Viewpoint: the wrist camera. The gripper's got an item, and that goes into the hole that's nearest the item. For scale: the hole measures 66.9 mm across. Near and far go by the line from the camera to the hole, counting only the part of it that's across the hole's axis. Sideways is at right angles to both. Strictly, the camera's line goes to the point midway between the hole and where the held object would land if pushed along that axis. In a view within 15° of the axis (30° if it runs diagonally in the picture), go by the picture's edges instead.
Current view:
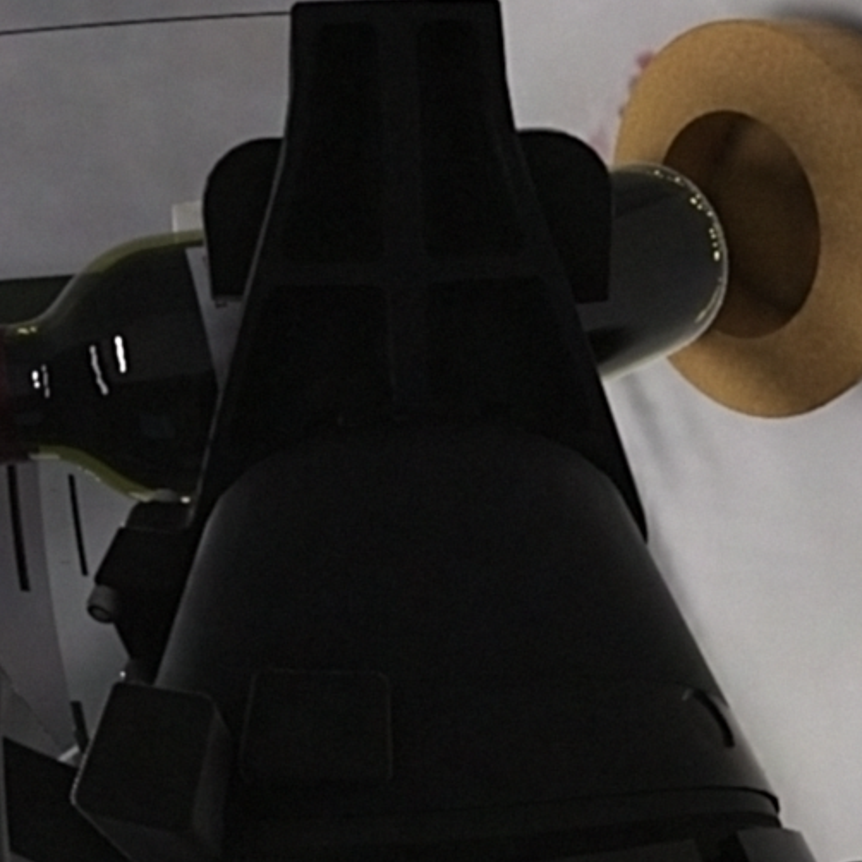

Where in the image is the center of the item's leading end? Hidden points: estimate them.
(659, 253)
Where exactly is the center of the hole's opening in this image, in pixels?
(728, 226)
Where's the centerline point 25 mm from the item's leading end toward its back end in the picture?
(602, 271)
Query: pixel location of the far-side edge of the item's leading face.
(603, 268)
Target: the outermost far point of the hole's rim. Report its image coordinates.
(660, 246)
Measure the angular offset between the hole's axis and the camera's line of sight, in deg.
45
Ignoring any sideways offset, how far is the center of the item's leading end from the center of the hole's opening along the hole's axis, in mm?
5.2 mm
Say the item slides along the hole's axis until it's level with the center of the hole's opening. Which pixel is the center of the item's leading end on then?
(671, 250)
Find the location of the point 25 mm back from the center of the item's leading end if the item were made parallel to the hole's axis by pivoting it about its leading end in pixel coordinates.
(595, 270)
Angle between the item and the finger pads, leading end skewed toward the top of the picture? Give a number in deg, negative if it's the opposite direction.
0
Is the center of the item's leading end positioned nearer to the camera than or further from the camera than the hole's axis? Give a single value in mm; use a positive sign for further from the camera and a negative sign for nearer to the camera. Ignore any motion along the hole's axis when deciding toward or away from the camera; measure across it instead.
28.1
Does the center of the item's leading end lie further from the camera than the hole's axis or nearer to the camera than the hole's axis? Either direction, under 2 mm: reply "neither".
further
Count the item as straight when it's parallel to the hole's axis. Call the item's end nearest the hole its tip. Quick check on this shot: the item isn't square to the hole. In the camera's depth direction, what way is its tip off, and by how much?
Away from the camera, 8°
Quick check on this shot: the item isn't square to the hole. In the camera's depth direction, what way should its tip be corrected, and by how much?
Toward the camera, 8°
